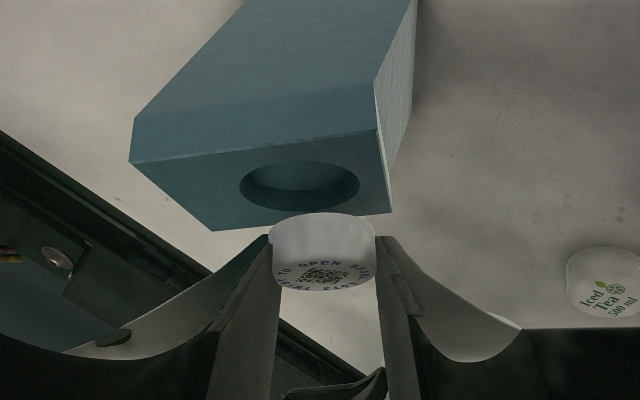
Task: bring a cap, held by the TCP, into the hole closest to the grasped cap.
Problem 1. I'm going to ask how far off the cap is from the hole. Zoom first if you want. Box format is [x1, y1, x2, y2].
[180, 30, 460, 310]
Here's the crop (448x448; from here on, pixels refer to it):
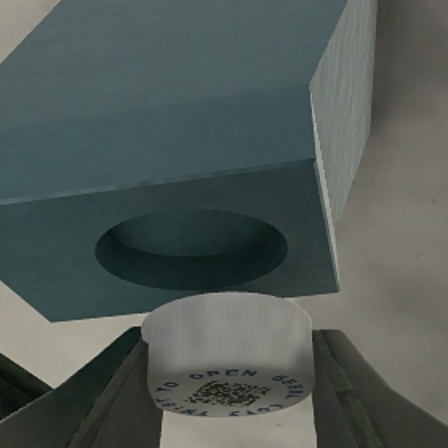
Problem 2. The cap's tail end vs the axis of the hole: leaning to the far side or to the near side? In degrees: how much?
Near side, 3°
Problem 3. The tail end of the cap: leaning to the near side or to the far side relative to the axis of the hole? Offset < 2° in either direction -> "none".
Near side
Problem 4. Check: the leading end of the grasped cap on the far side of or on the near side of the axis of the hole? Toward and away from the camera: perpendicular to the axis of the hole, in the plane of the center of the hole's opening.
Far side
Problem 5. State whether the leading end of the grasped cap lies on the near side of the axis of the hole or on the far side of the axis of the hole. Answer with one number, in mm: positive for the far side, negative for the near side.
3.2
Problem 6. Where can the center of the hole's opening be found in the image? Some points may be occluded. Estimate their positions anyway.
[191, 254]
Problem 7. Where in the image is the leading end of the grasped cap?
[226, 327]
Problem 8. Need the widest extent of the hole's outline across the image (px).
193 px
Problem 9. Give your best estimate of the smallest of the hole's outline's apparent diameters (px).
81 px
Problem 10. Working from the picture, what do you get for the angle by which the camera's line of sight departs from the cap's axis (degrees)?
68°
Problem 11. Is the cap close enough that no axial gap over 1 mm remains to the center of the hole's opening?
No
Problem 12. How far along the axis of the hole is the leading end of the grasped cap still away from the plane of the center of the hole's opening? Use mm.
13.1 mm
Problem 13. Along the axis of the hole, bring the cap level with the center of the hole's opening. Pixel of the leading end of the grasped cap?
[223, 260]
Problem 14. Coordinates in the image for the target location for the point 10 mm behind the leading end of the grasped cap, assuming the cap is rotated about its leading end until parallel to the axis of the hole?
[228, 381]
